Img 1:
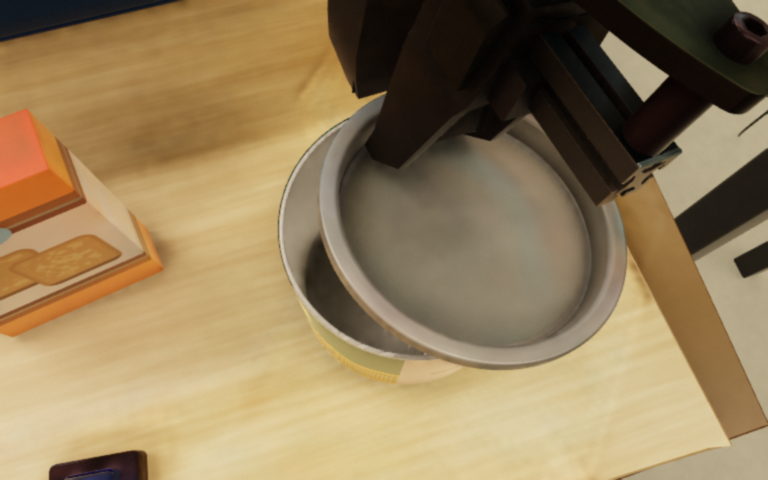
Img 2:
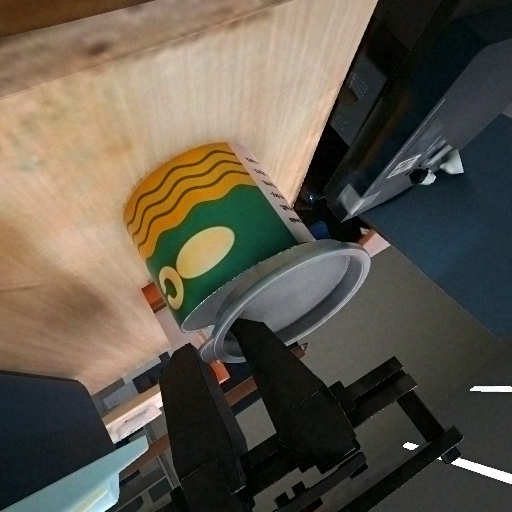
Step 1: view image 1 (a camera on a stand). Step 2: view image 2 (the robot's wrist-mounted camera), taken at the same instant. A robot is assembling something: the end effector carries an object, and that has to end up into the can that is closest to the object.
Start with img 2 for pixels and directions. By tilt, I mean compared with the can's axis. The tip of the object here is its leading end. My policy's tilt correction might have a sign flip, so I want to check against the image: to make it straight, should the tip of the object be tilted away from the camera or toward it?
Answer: The tip should be tilted toward the camera.
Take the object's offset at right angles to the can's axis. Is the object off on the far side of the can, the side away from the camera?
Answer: No
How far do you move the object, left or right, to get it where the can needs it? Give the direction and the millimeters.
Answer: 10 mm left
